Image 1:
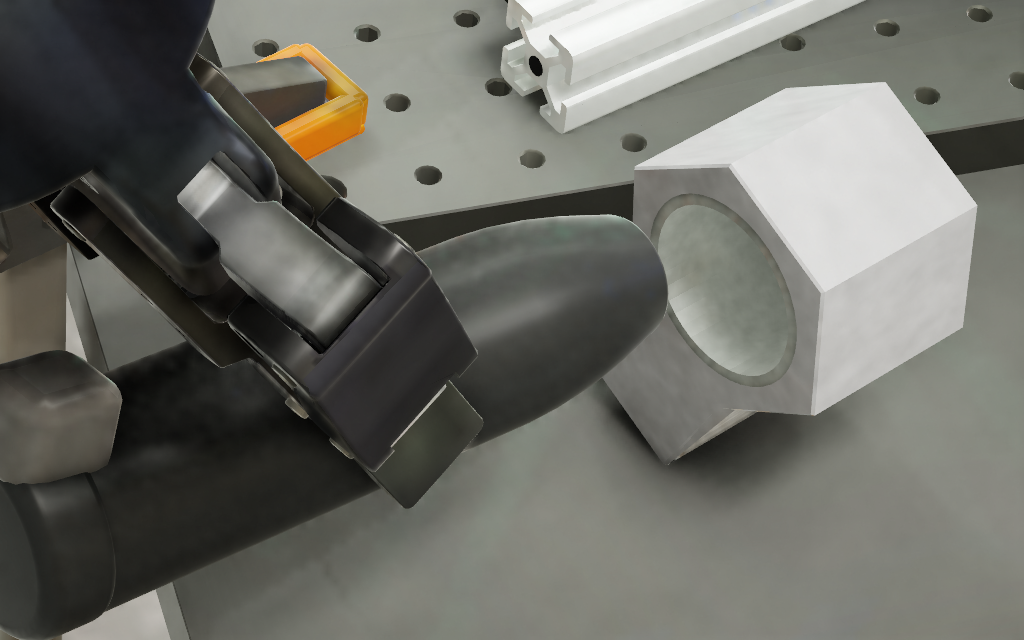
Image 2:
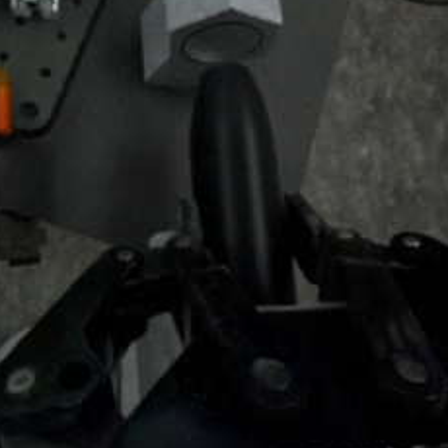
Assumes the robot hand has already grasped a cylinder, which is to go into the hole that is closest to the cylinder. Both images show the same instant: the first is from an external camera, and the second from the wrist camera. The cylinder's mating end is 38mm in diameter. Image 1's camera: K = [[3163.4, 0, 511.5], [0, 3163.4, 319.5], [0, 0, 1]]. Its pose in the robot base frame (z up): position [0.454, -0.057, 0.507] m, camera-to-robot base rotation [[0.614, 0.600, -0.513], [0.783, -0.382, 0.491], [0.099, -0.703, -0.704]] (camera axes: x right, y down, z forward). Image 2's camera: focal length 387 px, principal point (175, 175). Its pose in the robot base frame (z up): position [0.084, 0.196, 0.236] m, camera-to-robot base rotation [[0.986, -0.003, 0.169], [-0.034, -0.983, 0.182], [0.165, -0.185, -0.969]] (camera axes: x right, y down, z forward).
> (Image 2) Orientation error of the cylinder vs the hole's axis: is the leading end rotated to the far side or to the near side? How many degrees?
far side, 6°
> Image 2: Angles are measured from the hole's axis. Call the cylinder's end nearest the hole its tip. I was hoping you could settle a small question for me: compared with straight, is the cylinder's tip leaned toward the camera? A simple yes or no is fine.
No
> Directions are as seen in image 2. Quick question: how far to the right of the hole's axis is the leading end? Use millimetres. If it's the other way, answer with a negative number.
-0.1
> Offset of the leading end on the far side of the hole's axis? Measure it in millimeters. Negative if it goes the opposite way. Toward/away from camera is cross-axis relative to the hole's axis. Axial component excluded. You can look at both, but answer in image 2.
-15.2
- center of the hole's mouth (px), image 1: (721, 291)
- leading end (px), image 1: (630, 272)
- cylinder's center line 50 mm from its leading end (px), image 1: (436, 353)
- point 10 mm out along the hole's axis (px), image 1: (686, 310)
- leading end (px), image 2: (224, 74)
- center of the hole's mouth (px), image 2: (221, 45)
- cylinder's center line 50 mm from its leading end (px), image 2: (235, 175)
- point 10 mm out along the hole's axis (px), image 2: (223, 62)
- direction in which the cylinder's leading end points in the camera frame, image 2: [-0.06, -0.96, 0.27]
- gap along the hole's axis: 23.4 mm
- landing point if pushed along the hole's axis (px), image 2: (219, 30)
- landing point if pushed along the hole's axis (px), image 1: (715, 226)
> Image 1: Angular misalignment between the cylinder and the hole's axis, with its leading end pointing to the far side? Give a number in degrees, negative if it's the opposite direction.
+4
